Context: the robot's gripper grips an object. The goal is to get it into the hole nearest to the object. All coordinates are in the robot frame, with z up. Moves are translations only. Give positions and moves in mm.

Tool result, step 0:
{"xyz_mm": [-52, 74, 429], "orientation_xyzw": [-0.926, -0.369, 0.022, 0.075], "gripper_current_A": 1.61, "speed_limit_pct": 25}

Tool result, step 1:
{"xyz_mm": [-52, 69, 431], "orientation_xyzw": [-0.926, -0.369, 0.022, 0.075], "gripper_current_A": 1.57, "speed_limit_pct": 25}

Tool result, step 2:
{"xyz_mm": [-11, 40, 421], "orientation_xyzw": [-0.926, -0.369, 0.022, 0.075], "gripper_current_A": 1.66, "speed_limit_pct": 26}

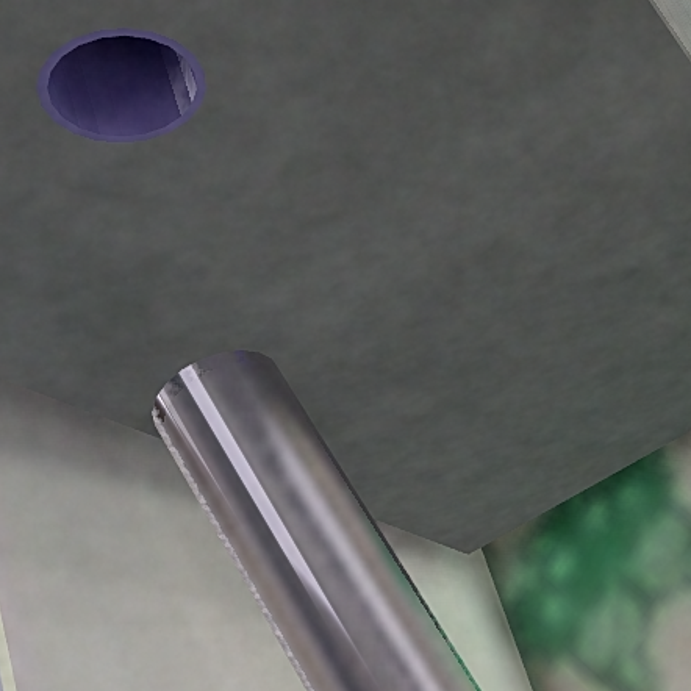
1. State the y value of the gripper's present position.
40 mm
